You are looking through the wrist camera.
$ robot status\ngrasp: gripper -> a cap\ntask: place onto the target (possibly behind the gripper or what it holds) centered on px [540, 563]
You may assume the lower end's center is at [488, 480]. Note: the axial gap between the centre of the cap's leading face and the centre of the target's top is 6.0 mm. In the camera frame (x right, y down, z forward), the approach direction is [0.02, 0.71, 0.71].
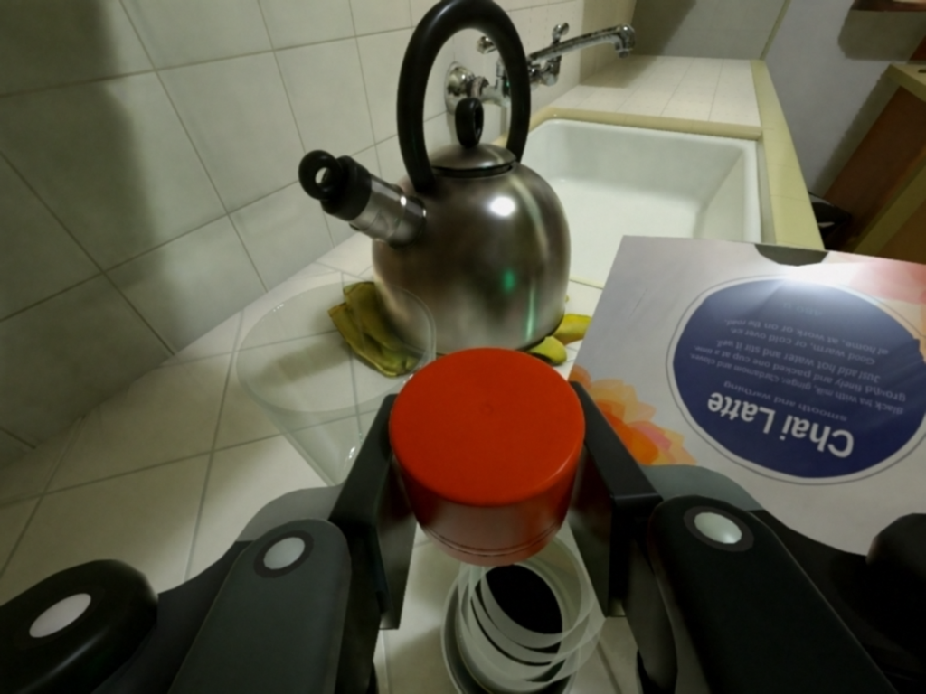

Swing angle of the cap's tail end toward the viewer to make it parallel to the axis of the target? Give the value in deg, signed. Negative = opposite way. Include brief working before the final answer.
Lower end at [488, 480]
20 mm back along its center line: [484, 418]
If it were straight, that would be at [492, 425]
The difference has a component of 4.8 px away from the viewer
At about 5.23 px/mm, that's 4.8 / 5.23 = 0.9 mm
Its tail end leans asin(0.9 / 20) = 3° that way, so its lower end points toward the viewer
=> 3
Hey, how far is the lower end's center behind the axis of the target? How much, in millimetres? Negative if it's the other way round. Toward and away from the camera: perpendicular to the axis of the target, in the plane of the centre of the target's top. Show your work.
Lower end at [488, 480], target at [540, 563]
Gap along the axis ≈ 6.0 mm
Pushed straight on, it lands at [487, 492]
Its miss has a component of 50.8 px away from the viewer
Scale that way ≈ 5.15 px/mm
Offset = 50.8 / 5.15 = 9.9 mm
=> 9.9
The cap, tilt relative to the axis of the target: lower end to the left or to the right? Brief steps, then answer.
Lower end at [488, 480]
20 mm back along its center line: [484, 418]
If it were straight, that would be at [492, 425]
The difference has a component of 9.4 px to the left
At about 6.11 px/mm, that's 9.4 / 6.11 = 1.5 mm
Its tail end leans asin(1.5 / 20) = 4° that way, so its lower end points to the right
=> Right
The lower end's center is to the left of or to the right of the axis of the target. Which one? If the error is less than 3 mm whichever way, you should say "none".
Left
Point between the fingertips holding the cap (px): [484, 425]
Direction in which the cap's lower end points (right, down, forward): [0.08, 0.75, 0.66]
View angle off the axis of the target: 17°
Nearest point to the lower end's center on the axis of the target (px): [544, 553]
